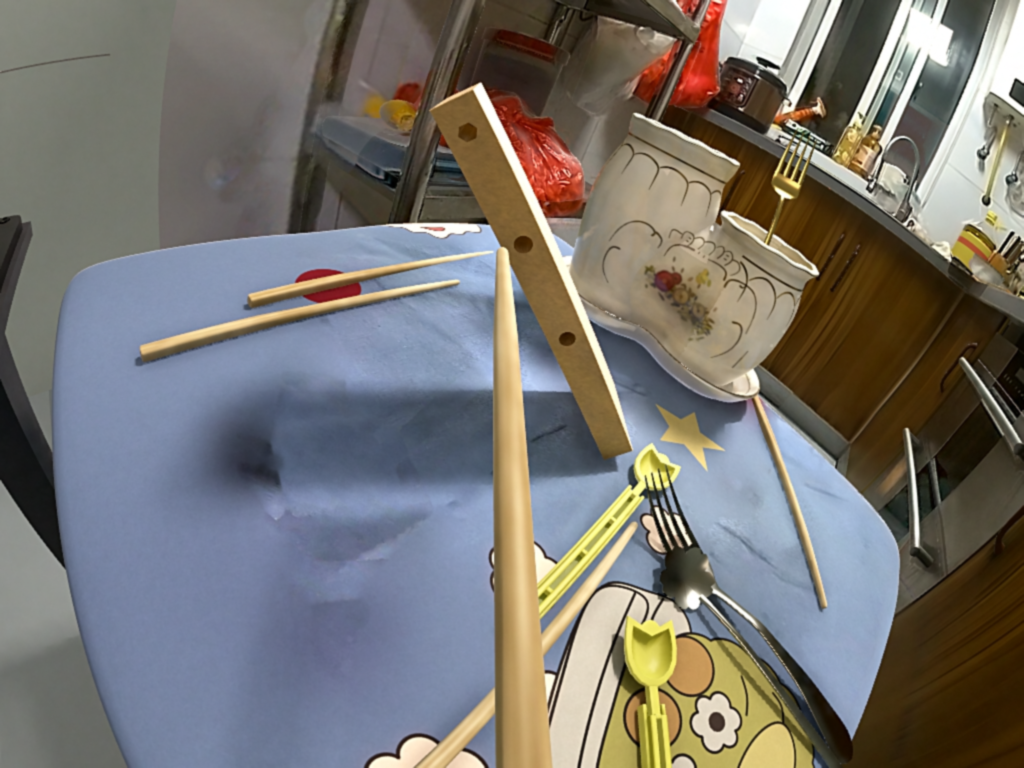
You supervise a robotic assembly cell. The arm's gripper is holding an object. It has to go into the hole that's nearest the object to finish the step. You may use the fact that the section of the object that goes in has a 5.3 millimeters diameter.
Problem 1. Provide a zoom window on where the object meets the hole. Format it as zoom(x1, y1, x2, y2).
zoom(430, 190, 530, 290)
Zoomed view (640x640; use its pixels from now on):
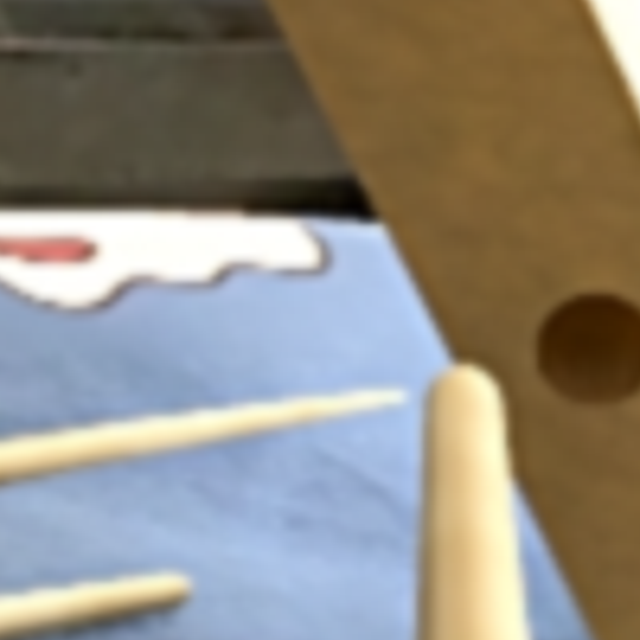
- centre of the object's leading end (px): (462, 391)
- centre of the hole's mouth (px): (597, 349)
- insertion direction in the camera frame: [-0.02, -0.63, 0.77]
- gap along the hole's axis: 16.1 mm
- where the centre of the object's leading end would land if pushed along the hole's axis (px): (462, 281)
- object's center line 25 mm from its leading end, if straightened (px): (462, 608)
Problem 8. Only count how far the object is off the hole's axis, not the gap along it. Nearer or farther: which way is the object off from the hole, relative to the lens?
Nearer
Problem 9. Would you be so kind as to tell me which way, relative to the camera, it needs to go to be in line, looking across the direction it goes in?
Away from the camera
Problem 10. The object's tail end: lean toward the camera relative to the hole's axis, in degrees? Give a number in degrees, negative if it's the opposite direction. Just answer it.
-0.5
